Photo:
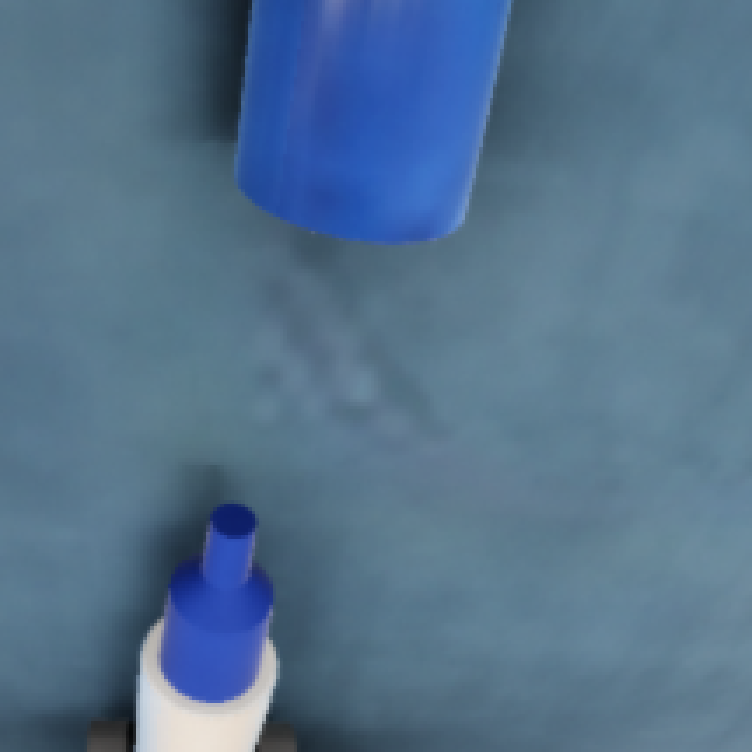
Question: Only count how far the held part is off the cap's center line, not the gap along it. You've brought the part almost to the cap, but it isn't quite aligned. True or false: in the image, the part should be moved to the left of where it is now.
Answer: False
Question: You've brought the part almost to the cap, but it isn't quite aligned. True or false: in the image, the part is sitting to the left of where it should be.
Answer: True
